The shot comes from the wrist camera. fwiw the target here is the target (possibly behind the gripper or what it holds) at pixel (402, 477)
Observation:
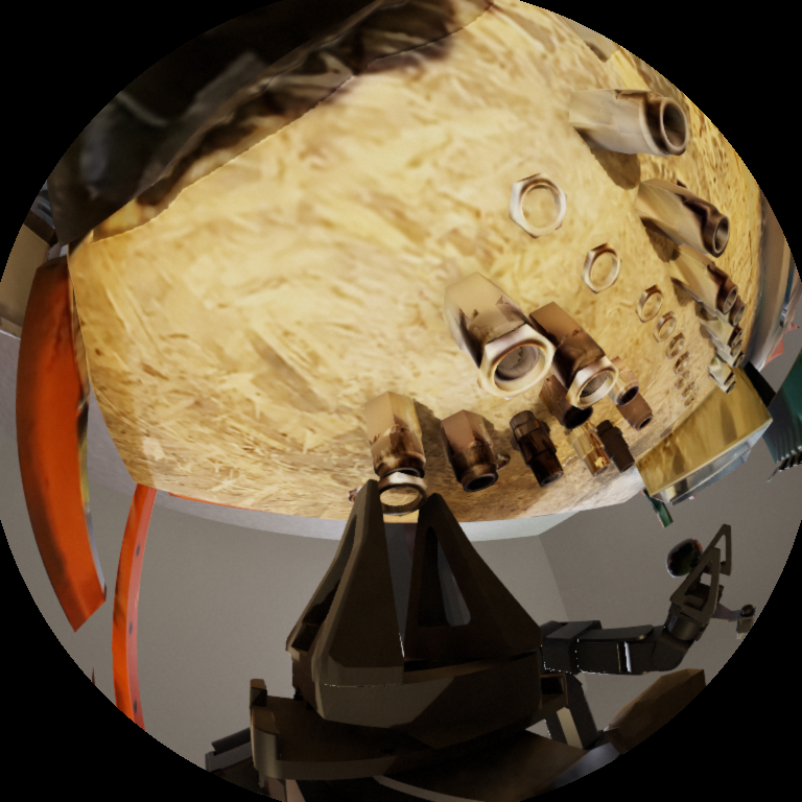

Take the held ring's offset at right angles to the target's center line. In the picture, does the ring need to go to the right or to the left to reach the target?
It needs to go to the right.
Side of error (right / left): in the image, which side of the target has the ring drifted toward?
Left
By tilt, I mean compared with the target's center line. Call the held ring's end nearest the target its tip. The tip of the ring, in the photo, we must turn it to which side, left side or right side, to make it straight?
left
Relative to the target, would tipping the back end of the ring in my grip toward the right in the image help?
Yes
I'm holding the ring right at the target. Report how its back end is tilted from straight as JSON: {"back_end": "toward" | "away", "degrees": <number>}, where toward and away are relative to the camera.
{"back_end": "toward", "degrees": 13}
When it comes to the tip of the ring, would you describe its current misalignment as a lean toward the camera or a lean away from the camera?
Away
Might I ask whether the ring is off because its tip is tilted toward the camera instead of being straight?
No
